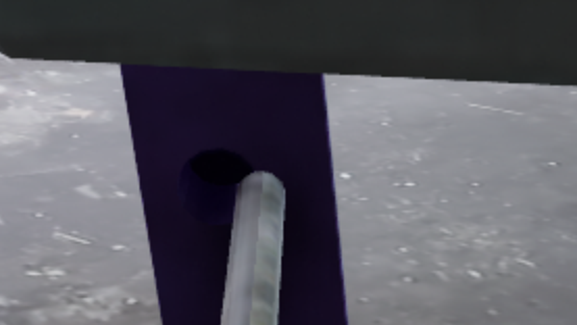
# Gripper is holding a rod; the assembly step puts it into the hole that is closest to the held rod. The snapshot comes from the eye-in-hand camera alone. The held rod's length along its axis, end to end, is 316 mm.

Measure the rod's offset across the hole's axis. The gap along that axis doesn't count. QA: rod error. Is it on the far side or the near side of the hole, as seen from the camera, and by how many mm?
Near side, 1.1 mm
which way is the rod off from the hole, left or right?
right
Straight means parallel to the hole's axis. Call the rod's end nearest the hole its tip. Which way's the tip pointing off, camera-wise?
Toward the camera.
